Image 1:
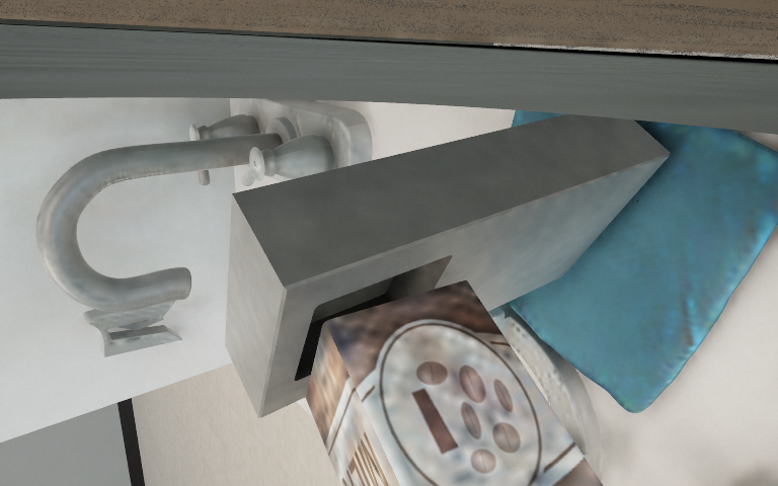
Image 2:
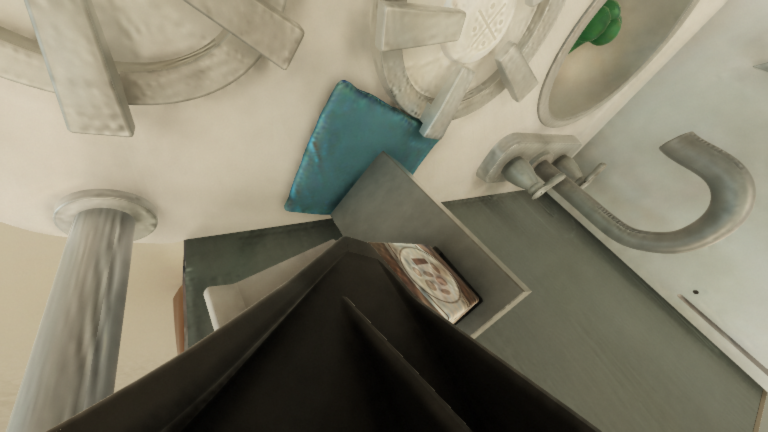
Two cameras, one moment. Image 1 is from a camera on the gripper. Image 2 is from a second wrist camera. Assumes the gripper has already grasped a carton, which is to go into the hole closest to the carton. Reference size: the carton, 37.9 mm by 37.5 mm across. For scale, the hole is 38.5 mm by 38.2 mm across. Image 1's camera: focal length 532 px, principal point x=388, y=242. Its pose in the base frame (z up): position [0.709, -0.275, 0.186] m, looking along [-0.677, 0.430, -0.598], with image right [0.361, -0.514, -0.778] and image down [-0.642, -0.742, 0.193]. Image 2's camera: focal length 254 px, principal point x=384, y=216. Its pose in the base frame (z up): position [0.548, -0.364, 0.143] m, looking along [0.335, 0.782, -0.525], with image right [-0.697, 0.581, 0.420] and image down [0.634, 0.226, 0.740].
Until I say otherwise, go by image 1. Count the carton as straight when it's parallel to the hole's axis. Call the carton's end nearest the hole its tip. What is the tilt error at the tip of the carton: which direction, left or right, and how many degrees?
Right, 4°
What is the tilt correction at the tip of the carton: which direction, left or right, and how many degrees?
Left, 4°
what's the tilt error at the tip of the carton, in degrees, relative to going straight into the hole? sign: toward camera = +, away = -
-6°
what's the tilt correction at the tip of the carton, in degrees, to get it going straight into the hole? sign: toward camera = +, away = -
+6°
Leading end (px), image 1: x=383, y=342
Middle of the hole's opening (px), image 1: x=370, y=320
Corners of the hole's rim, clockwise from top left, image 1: x=315, y=306, x=454, y=253, x=409, y=330, x=293, y=382
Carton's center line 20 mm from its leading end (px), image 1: x=421, y=414
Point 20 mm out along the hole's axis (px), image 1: x=412, y=388
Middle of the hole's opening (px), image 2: x=433, y=294
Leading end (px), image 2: x=428, y=293
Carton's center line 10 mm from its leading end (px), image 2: x=420, y=296
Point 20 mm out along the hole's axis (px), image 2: x=415, y=294
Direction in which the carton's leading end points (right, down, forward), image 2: [0.56, 0.11, 0.82]
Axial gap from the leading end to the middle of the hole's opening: 6.5 mm
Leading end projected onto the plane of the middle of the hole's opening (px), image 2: x=433, y=293
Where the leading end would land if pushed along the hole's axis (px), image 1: x=370, y=321
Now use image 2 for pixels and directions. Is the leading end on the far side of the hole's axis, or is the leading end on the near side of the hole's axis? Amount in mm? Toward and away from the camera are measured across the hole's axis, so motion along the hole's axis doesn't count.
0.2 mm to the near side
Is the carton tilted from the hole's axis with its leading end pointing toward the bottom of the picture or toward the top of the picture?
Up
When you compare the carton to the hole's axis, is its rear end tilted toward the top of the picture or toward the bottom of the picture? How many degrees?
7° down
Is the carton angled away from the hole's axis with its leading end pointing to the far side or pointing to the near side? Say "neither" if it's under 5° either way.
neither
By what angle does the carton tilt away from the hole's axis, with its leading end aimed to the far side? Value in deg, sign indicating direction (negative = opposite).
1
